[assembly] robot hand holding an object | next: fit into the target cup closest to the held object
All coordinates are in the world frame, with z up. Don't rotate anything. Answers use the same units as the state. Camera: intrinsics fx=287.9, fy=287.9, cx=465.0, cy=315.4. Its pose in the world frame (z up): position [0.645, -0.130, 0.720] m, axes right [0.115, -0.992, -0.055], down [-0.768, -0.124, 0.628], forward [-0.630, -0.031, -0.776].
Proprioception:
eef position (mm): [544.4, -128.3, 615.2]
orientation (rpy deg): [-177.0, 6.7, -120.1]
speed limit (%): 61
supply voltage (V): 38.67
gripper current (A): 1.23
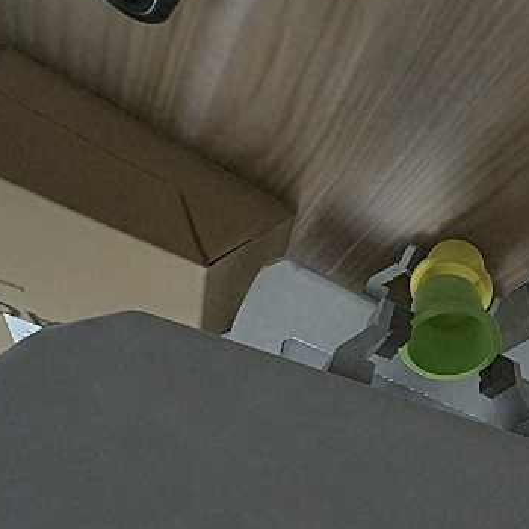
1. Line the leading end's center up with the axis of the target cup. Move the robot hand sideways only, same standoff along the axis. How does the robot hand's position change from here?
[-7.1, -1.1, 0.0]
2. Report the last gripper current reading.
1.23 A
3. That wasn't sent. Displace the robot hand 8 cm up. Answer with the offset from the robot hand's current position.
[0.0, 0.0, 80.0]
